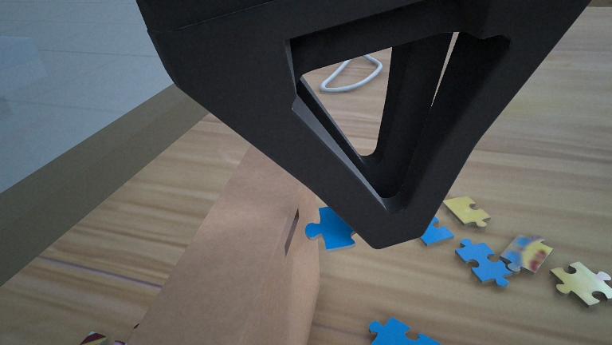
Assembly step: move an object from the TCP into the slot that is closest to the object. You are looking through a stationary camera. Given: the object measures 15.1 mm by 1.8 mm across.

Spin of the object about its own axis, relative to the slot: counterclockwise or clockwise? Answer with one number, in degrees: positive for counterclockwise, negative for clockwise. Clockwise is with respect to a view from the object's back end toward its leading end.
12
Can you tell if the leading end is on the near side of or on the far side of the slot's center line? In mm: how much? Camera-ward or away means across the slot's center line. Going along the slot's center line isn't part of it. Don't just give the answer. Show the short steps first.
Leading end at [305, 232], slot at [292, 230]
Gap along the axis ≈ 3.9 mm
Pushed straight in, it lands at [292, 231]
Its miss has a component of 0.2 px to the near side
Scale that way ≈ 0.75 px/mm
Offset = 0.2 / 0.75 = 0.3 mm
Final answer: 0.3 mm to the near side
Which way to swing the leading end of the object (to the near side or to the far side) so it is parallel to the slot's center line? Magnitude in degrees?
8° to the far side
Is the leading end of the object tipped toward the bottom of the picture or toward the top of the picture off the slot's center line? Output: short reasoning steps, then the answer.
Leading end at [305, 232]
10 mm back along its center line: [339, 226]
If it were straight, that would be at [340, 236]
The difference has a component of 9.5 px toward the top of the picture
At about 3.56 px/mm, that's 9.5 / 3.56 = 2.7 mm
Its back end leans asin(2.7 / 10) = 16° that way, so its leading end points toward the bottom of the picture
Final answer: Down
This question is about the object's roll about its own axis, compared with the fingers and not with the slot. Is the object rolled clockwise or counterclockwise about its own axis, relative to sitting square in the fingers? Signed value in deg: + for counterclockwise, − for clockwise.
7
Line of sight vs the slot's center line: 78°
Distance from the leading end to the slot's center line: 0.4 mm
